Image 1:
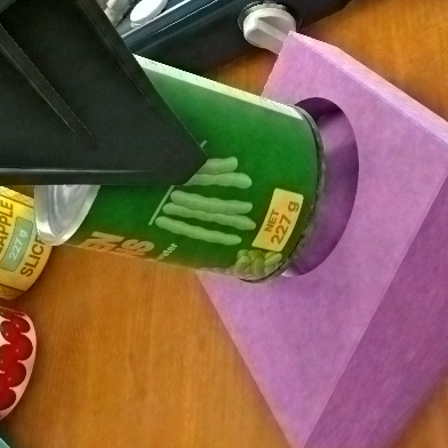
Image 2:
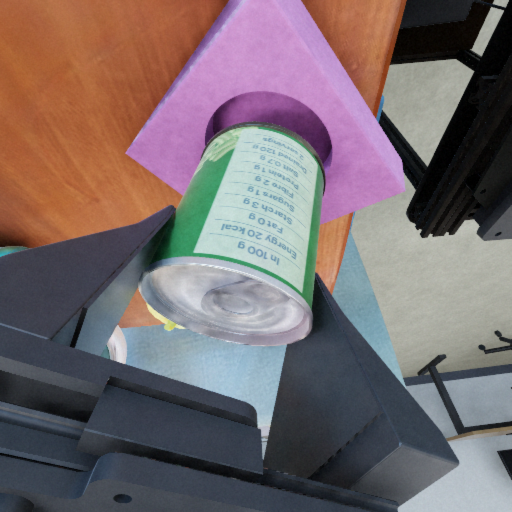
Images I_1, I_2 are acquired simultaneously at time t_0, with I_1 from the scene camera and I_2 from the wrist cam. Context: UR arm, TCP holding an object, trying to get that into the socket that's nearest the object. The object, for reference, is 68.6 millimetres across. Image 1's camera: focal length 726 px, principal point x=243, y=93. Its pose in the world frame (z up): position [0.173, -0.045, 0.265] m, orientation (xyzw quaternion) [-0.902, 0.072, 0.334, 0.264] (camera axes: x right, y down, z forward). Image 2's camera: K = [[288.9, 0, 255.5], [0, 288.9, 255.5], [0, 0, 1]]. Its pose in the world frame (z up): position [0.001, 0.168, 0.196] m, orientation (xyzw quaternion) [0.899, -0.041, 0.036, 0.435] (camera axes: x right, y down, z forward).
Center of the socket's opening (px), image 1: x=298, y=184
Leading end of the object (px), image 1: x=269, y=192
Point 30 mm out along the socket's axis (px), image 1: x=234, y=169
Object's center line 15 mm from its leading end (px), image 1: x=236, y=183
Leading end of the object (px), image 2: x=261, y=181
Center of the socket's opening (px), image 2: x=266, y=156
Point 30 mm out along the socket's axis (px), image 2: x=256, y=194
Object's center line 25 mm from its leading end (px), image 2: x=252, y=213
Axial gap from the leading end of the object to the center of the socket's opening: 14 mm
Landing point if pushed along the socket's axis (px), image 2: x=266, y=164
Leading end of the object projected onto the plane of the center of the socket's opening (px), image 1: x=298, y=198

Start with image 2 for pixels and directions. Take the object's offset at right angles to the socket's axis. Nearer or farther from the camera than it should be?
farther

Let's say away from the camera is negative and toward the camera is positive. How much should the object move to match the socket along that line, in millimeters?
+6 mm

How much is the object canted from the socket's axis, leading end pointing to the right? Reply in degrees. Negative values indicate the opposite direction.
+1

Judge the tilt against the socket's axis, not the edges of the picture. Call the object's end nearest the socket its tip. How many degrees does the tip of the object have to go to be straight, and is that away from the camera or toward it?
2°, toward the camera
